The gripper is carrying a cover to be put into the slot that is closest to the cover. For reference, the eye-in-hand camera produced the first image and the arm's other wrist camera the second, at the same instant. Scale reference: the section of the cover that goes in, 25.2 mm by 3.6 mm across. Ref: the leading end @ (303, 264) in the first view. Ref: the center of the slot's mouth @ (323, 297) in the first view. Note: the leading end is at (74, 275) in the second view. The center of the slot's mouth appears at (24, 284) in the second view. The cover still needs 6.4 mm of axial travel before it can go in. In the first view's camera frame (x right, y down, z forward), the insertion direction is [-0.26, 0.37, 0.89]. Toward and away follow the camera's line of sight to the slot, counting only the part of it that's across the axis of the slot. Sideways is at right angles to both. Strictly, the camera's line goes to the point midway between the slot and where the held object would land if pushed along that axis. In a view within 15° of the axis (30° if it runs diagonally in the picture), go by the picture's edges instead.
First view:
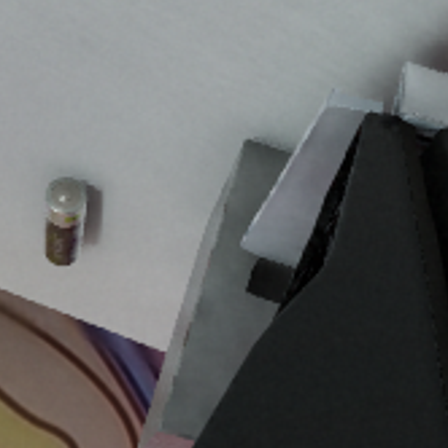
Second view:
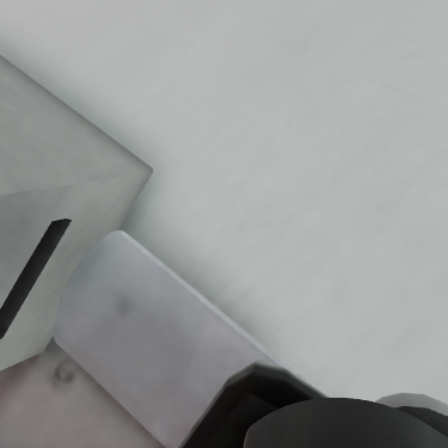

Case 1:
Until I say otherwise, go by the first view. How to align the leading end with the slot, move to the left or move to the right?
right
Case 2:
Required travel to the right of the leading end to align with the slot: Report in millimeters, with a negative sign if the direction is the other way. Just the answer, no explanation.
5.7
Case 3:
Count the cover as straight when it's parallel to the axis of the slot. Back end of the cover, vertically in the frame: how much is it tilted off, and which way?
4°, down
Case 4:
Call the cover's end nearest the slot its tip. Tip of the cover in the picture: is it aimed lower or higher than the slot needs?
higher
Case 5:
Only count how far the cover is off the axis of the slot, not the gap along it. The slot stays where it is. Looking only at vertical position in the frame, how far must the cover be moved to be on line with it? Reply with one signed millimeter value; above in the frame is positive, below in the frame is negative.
-4.2 mm
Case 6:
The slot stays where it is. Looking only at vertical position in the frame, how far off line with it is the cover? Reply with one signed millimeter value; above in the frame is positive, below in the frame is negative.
+4.2 mm
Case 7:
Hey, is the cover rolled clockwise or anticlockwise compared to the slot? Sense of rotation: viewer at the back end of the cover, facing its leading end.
anticlockwise
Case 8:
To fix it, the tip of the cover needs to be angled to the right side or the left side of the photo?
It needs to be angled to the left side.
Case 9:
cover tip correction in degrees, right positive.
-2
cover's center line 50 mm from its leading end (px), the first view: (398, 162)
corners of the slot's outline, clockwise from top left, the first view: (255, 256), (397, 301), (390, 339), (245, 294)
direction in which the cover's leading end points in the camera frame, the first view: [-0.23, 0.31, 0.92]
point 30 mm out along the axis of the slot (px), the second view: (150, 394)
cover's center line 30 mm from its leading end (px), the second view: (203, 387)
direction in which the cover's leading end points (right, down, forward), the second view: [-0.68, -0.57, 0.46]
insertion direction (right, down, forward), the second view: [-0.72, -0.58, 0.39]
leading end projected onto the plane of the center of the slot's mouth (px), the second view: (49, 253)
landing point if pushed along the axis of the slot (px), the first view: (294, 274)
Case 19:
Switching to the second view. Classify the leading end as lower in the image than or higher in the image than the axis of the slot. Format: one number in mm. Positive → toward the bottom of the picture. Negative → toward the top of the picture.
-7.1
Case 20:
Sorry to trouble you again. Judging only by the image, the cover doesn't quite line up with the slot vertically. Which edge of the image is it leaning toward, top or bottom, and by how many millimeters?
Top, 7.1 mm
